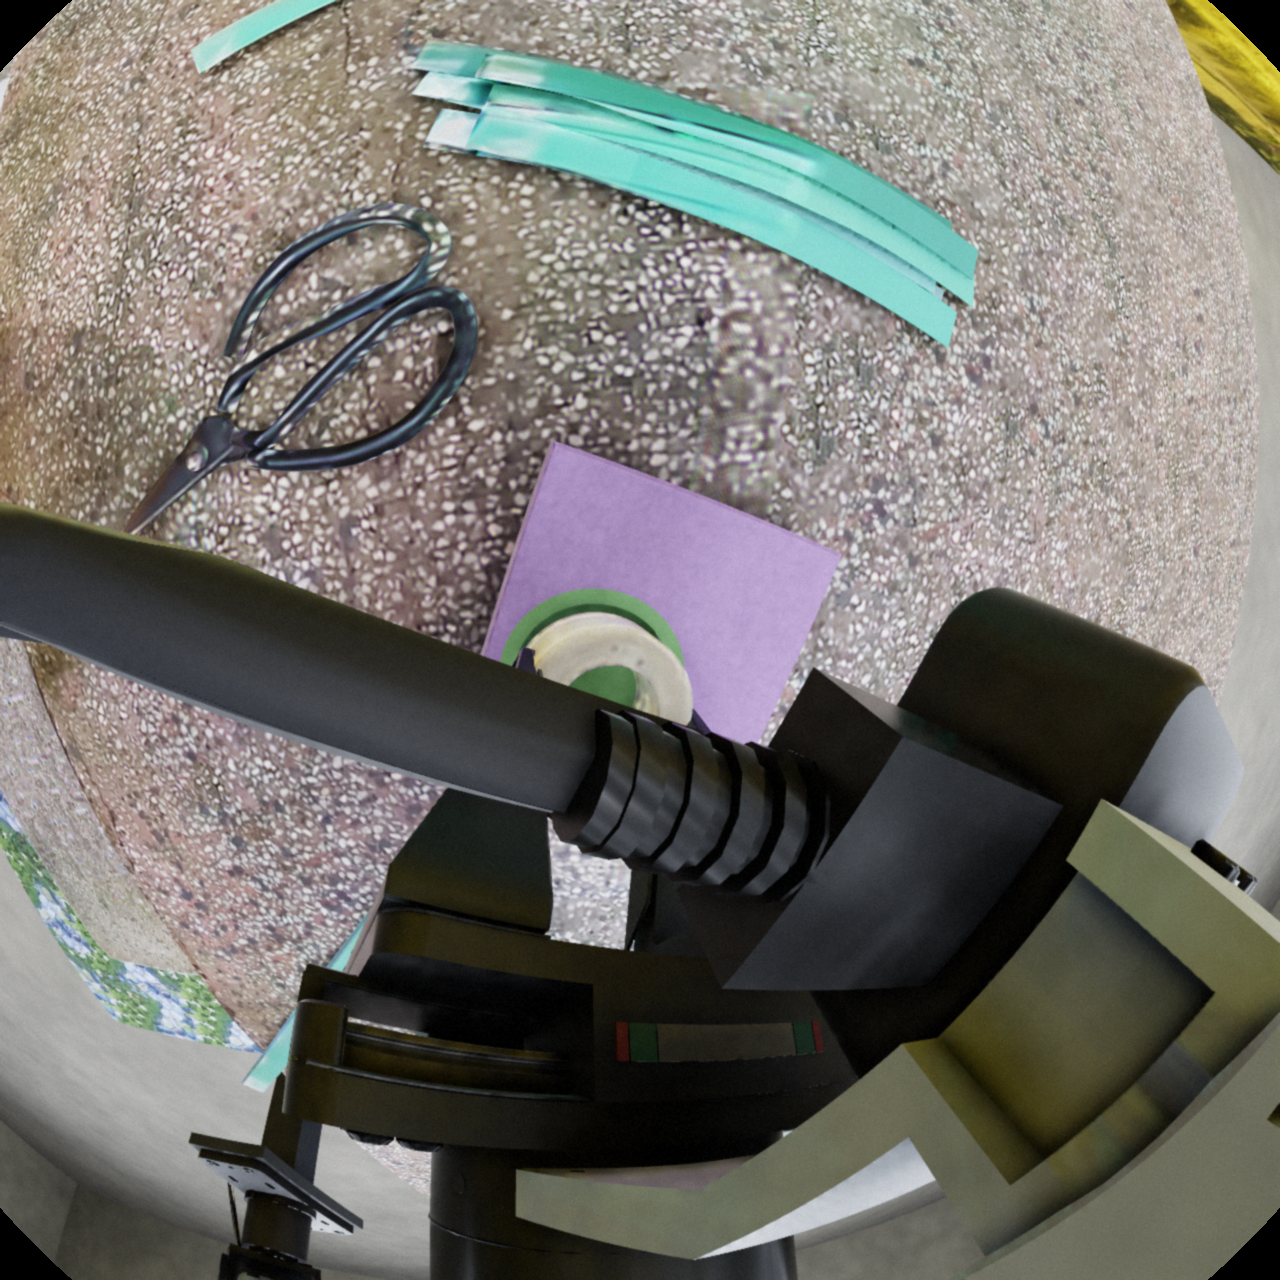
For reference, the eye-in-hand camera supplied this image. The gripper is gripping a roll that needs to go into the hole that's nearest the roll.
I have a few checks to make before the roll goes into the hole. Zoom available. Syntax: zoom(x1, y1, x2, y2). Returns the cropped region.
zoom(420, 510, 730, 820)
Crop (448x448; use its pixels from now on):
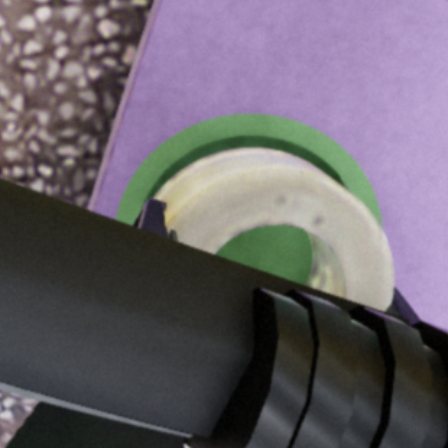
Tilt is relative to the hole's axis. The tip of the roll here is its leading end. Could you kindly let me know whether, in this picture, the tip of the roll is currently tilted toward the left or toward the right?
The tip is tilted toward the left.
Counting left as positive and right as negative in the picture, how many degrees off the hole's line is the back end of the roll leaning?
-8°
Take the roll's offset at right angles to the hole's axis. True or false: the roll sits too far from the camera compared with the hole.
False
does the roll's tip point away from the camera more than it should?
yes
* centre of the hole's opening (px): (250, 245)
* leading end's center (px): (247, 261)
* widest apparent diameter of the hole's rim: 226 px
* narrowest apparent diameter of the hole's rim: 208 px
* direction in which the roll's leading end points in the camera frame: [-0.30, -0.25, 0.92]
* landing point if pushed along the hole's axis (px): (240, 232)
